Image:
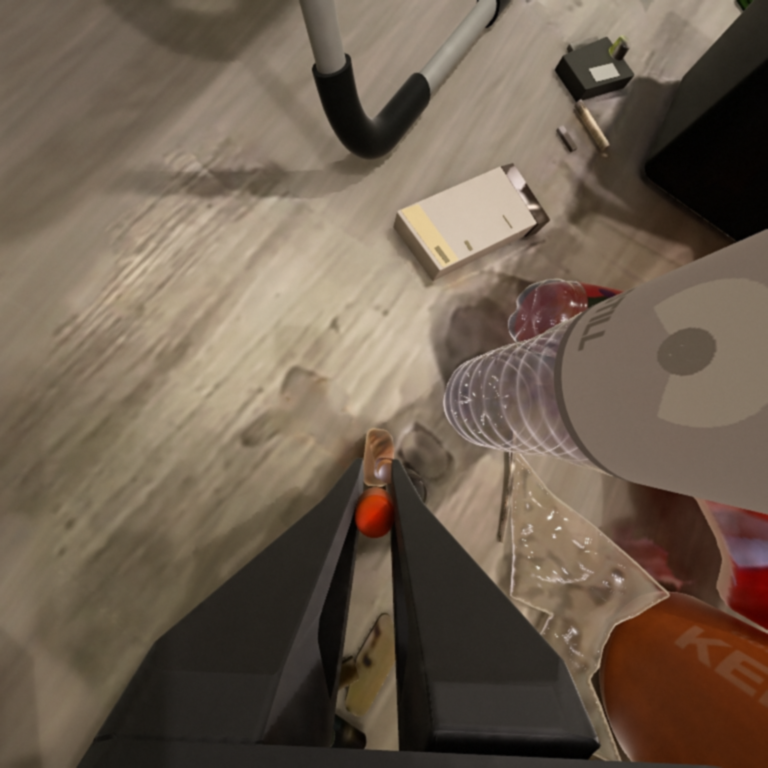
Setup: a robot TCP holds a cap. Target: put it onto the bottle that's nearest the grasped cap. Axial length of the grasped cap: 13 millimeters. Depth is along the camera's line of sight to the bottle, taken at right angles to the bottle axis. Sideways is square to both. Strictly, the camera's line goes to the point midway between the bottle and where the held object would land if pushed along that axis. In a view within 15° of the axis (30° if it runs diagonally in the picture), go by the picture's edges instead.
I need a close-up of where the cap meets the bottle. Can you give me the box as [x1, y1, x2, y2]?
[310, 430, 420, 540]
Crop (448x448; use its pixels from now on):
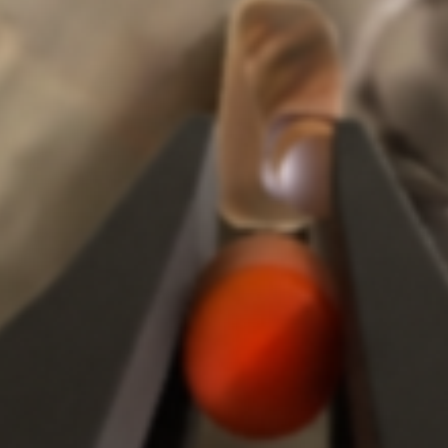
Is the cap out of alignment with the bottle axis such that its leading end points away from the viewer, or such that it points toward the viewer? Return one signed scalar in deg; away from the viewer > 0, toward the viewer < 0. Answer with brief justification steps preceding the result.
Leading end at (266, 308)
10 mm back along its center line: (264, 342)
If it were straight, that would be at (281, 355)
The difference has a component of 18.8 px toward the viewer
At about 13.41 px/mm, that's 18.8 / 13.41 = 1.4 mm
Its rear end leans asin(1.4 / 10) = 8° that way, so its leading end points away from the viewer
So: 8
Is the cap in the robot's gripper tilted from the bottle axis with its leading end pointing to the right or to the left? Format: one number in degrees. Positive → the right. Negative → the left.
4
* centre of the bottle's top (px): (320, 175)
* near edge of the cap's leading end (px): (232, 238)
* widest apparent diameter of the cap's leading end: 160 px
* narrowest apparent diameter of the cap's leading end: 147 px
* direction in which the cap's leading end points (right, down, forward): [-0.02, 0.21, 0.98]
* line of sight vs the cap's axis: 14°
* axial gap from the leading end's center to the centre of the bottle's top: 28.3 mm
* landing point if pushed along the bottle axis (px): (237, 219)
